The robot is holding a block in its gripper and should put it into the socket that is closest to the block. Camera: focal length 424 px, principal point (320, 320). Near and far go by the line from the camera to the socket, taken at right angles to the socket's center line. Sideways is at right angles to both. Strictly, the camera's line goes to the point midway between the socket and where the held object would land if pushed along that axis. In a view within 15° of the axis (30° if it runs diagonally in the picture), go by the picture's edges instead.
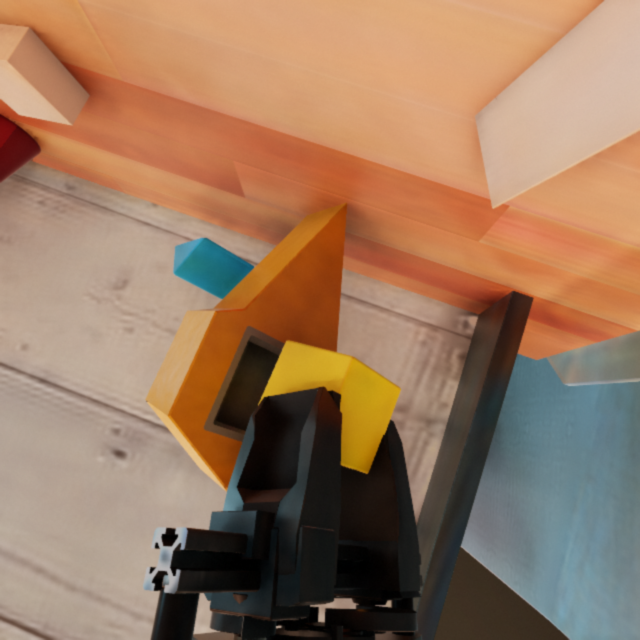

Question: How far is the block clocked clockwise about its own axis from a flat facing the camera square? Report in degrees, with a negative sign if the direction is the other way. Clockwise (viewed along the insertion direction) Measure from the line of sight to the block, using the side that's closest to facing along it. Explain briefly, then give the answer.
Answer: Across its leading end, its midline runs from (279, 434) to (313, 355)
Square to the camera, that would run from (281, 435) to (311, 354)
So it's rolled about 3° clockwise
=> 3

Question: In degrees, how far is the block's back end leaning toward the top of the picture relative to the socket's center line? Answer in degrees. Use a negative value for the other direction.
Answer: -2

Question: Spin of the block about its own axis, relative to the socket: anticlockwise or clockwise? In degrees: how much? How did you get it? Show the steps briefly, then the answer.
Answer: Across its leading end, its midline runs from (279, 434) to (313, 355)
Matched to the socket, that would run from (280, 434) to (312, 354)
So it's rolled about 1° clockwise
=> 1° clockwise

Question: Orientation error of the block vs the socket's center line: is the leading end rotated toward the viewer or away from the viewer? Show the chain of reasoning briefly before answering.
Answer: If it were straight, the block would be seen about 34° from end-on
It's seen about 46° from end-on
Its back end leans 46 - 34 = 12° away from the viewer, so its leading end points toward the viewer
=> toward

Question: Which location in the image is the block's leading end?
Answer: (296, 394)

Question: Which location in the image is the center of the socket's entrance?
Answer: (270, 394)

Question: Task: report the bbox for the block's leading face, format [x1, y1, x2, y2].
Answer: [248, 338, 336, 444]

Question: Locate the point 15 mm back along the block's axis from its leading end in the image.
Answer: (328, 406)

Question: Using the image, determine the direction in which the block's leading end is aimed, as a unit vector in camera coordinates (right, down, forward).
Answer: [-0.71, -0.13, 0.69]

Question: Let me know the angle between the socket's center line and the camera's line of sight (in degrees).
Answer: 31

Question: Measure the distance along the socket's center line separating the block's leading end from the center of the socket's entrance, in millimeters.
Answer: 17.0

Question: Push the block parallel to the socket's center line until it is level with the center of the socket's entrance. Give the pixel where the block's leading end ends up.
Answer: (272, 386)

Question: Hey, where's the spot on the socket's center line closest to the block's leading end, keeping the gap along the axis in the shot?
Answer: (294, 402)
